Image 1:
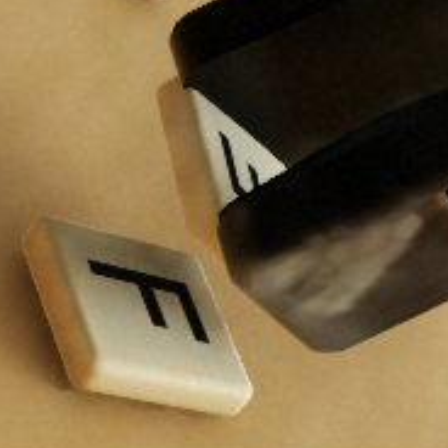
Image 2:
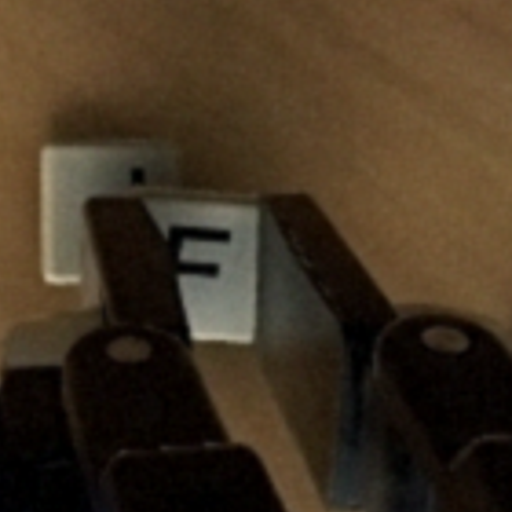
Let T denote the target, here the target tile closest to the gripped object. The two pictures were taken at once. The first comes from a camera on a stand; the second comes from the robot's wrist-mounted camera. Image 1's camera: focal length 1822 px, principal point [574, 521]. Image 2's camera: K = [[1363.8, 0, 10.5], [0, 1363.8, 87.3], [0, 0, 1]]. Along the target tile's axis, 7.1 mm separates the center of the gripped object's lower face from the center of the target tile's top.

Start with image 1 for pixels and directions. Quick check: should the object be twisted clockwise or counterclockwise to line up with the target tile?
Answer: counterclockwise

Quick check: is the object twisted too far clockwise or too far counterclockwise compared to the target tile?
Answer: clockwise

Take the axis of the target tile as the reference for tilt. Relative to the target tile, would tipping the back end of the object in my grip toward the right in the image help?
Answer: No

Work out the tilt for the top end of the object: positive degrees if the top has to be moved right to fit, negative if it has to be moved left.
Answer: -20.0°

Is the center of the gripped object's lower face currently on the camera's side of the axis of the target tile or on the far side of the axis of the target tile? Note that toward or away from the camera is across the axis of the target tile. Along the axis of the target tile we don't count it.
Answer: far side

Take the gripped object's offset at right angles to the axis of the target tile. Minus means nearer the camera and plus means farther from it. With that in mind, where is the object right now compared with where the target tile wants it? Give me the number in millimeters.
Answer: +10.0 mm

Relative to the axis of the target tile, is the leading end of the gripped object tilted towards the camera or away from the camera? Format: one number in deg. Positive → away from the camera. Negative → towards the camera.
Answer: -8.9

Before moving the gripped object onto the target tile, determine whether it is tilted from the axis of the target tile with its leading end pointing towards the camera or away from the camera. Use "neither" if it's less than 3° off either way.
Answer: towards
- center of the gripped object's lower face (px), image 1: [222, 208]
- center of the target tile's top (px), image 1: [150, 303]
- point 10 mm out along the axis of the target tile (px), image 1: [209, 231]
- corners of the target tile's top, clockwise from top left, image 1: [34, 206], [201, 251], [261, 396], [91, 362]
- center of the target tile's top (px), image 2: [115, 210]
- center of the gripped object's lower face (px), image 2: [189, 258]
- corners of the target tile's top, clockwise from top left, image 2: [44, 138], [182, 139], [186, 281], [46, 283]
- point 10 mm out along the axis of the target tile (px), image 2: [136, 207]
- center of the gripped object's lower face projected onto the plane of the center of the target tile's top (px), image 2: [172, 258]
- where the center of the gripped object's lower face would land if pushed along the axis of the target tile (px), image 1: [181, 258]
